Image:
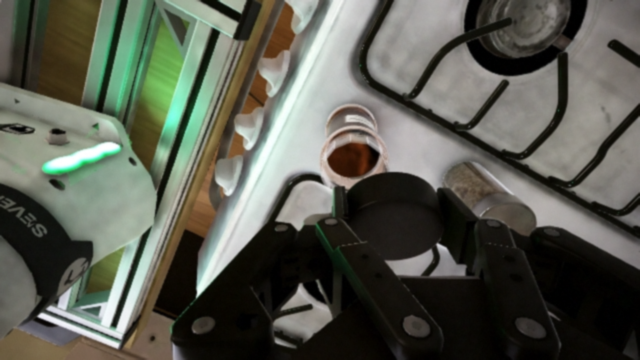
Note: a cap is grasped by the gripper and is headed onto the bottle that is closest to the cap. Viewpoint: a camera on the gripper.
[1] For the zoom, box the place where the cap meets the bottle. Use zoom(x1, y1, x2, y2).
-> zoom(260, 80, 490, 310)
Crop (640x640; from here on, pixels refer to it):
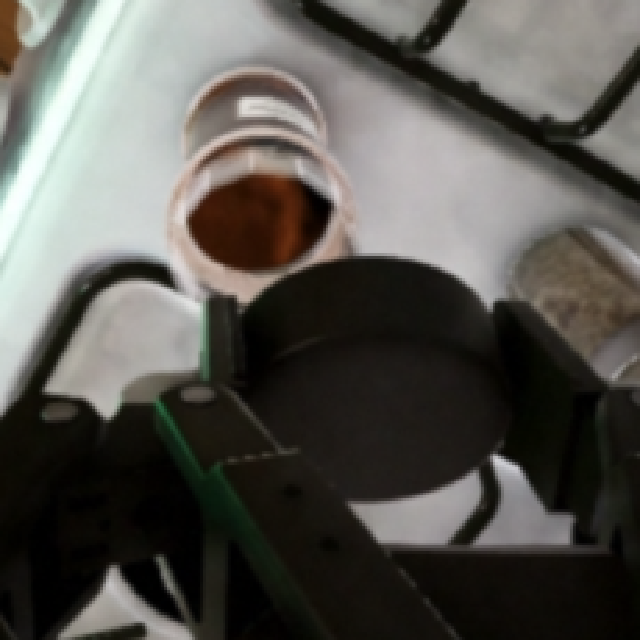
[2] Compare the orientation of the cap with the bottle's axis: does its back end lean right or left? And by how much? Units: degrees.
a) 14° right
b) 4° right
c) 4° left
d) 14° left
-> c
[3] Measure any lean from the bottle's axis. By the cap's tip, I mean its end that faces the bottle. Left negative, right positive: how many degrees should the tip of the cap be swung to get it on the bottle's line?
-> -4°
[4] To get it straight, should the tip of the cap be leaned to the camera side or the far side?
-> Lean it 20° to the far side.
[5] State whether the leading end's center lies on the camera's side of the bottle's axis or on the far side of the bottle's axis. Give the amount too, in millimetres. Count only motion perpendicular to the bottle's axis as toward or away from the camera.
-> 8 mm to the far side
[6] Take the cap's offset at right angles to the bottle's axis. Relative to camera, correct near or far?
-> Near
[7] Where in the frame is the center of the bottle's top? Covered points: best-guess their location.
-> (263, 259)
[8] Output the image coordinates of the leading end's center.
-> (359, 350)
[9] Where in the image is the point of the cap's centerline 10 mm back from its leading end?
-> (364, 391)
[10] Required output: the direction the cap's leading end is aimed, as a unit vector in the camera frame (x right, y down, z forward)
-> [0.06, -0.69, 0.72]
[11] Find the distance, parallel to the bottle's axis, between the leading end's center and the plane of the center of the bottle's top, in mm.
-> 37 mm
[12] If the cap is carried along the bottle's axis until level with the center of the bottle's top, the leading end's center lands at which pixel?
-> (338, 276)
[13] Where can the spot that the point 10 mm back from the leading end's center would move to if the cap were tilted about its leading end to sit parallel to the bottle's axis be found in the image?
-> (366, 376)
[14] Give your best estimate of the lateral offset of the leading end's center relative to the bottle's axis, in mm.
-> 18
